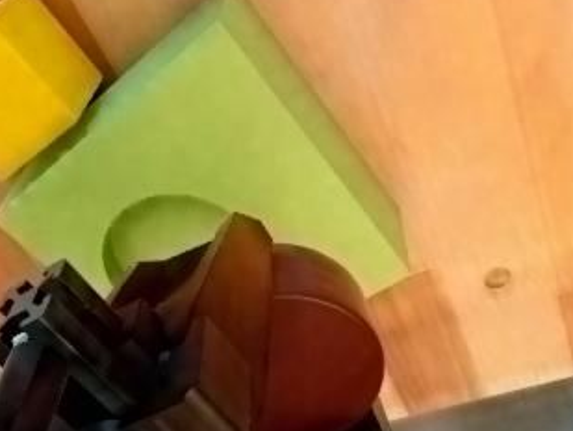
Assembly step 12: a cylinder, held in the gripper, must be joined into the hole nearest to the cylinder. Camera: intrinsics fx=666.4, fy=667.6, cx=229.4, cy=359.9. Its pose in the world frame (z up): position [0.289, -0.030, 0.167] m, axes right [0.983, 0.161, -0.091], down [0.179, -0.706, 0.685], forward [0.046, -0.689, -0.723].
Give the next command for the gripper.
Swing the cylinder's tail end 7° left and 4° to the far side, pivoting on its leading end. Shift the cylinder 21.5 mm left and 18.6 mm to the far side. Then slide it straight in.
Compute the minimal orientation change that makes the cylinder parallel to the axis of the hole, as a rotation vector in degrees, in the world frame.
[4, -7, 0]
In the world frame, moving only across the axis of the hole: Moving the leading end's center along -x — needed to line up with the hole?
yes
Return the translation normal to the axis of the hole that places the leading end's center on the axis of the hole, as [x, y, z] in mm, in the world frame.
[-21.2, -19.0, 0.0]
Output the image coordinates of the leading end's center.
(266, 329)
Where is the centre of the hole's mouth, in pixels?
(181, 265)
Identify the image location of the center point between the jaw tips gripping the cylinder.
(266, 338)
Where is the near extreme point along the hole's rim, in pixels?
(189, 195)
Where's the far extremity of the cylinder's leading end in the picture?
(249, 402)
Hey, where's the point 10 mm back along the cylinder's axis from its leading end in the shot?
(270, 361)
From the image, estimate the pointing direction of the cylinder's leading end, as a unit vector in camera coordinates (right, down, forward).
[-0.05, -0.65, 0.76]
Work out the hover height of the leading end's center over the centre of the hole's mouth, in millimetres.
41.3
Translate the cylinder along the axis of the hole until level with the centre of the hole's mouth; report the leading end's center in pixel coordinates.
(274, 219)
